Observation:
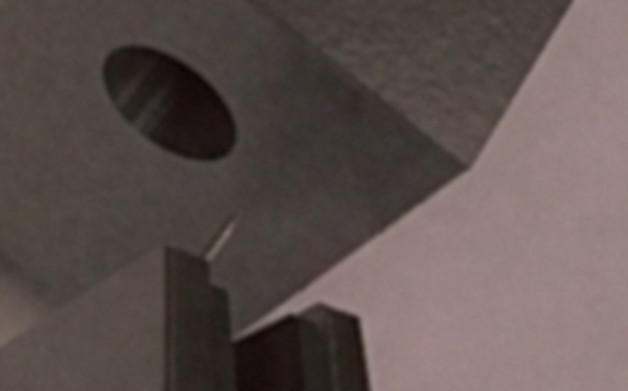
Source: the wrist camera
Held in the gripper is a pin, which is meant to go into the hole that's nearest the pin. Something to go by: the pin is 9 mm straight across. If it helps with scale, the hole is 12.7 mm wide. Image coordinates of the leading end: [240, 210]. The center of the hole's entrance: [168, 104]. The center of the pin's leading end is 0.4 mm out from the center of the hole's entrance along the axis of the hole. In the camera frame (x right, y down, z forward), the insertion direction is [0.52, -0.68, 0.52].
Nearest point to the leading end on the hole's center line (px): [165, 108]
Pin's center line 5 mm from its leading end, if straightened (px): [210, 252]
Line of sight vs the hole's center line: 57°
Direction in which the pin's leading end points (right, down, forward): [0.55, -0.70, 0.45]
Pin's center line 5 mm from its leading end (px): [208, 254]
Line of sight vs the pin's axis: 63°
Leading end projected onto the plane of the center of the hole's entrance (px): [243, 206]
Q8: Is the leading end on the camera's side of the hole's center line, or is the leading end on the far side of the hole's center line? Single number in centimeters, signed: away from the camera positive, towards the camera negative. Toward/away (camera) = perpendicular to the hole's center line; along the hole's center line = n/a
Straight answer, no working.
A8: +0.59
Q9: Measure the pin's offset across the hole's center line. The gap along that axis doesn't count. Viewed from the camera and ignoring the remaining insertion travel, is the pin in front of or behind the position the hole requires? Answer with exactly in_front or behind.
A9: behind
